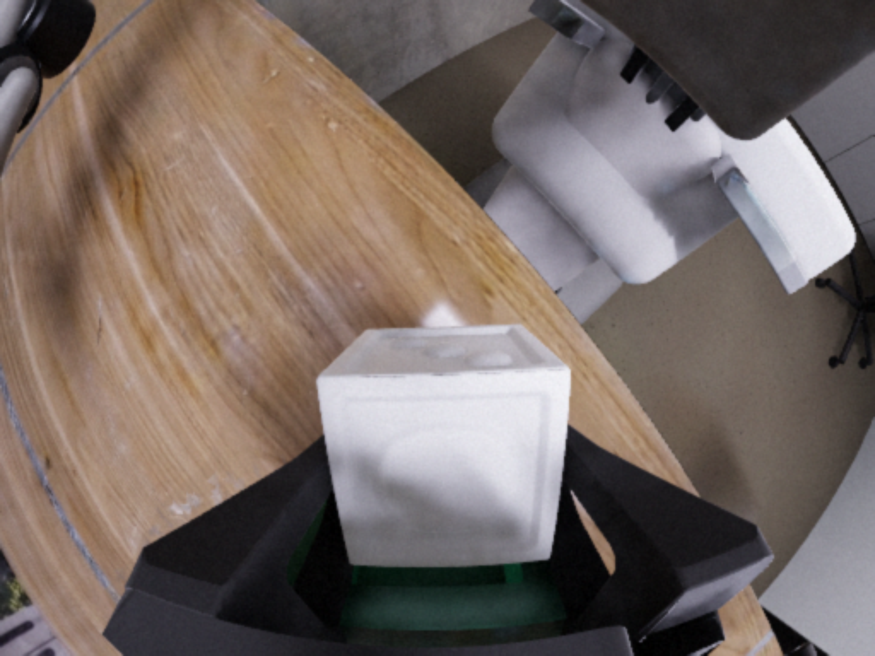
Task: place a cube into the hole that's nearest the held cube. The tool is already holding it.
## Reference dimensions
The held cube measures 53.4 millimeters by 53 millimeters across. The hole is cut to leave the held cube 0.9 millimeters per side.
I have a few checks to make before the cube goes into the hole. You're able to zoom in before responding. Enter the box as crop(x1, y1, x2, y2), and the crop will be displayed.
crop(190, 176, 670, 656)
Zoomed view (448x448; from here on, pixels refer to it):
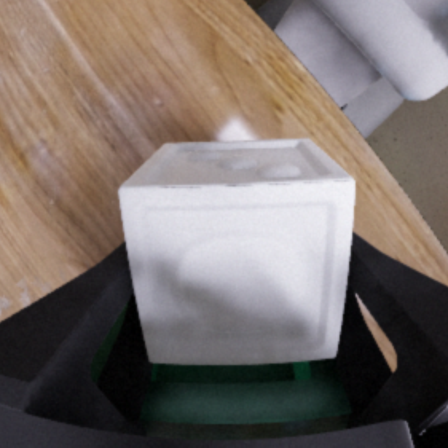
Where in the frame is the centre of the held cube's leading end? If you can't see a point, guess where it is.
x=241, y=310
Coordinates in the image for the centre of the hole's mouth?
x=220, y=318
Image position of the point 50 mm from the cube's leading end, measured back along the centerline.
x=237, y=168
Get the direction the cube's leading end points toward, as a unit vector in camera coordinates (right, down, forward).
[0.04, 0.98, 0.18]
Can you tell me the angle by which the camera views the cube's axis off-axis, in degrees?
52°
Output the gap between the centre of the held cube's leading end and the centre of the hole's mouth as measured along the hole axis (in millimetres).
4 mm
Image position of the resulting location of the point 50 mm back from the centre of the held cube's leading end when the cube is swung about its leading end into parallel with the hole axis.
x=236, y=176
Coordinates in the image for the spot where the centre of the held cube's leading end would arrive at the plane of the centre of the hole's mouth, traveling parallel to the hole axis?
x=242, y=318
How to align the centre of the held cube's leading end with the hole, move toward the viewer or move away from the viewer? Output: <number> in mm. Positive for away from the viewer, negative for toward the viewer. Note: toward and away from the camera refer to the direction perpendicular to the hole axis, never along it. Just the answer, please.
1
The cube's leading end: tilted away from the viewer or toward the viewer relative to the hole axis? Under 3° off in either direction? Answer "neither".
Toward
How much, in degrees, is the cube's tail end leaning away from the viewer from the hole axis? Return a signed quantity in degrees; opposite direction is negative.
8
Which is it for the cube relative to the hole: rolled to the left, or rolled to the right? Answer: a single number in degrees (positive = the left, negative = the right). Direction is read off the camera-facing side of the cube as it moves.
0
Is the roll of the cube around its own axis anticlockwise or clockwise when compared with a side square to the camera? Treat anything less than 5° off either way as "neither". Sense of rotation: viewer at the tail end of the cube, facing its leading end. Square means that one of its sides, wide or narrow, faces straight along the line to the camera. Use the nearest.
neither
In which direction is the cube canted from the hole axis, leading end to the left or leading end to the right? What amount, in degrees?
Left, 1°
